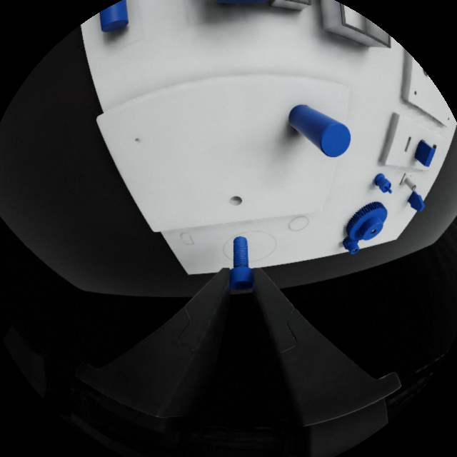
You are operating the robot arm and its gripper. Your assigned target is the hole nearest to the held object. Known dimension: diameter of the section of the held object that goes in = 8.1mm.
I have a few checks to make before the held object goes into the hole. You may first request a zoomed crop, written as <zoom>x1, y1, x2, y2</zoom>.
<zoom>160, 190, 290, 320</zoom>
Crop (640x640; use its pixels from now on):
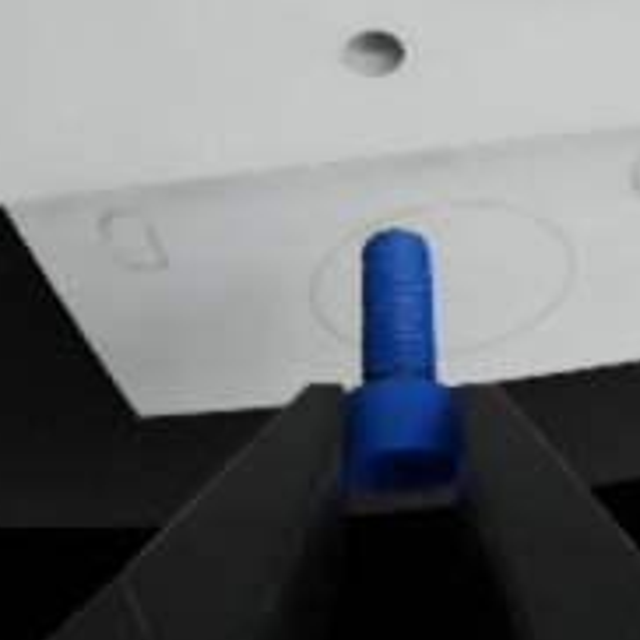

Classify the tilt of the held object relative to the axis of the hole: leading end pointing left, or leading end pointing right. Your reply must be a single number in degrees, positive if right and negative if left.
+4.6

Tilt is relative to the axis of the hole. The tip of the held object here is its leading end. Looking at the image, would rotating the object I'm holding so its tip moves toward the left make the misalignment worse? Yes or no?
No

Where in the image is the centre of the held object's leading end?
[396, 249]

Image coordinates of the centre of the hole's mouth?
[373, 55]

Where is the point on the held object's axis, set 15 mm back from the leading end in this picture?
[399, 359]

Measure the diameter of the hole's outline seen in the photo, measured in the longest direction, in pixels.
61

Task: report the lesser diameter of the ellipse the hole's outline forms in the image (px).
46

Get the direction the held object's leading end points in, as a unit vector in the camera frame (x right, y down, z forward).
[0.02, -0.76, 0.65]

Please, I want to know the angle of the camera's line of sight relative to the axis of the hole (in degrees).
40.3

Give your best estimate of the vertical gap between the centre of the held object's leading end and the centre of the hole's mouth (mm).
35.6

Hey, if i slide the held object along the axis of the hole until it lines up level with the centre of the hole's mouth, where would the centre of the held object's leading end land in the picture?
[369, 56]
